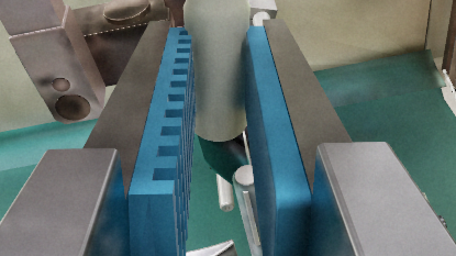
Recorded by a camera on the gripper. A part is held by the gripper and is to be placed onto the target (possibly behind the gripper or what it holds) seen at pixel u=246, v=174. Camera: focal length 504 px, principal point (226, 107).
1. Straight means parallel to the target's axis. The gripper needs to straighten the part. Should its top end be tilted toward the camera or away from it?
toward
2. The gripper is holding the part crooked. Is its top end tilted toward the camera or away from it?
away
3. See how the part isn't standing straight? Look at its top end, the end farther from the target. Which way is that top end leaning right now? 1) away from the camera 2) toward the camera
1
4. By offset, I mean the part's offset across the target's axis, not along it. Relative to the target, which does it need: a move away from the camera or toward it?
away
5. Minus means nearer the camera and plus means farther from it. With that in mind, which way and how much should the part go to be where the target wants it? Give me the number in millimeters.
+6 mm
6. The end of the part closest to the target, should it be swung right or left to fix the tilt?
It should be swung right.
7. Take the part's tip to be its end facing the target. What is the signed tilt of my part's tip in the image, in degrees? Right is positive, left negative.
-10°
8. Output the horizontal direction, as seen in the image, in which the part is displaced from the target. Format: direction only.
left
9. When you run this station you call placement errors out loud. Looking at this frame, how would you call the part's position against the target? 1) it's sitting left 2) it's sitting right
1
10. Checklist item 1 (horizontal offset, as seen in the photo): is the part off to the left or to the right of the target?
Left
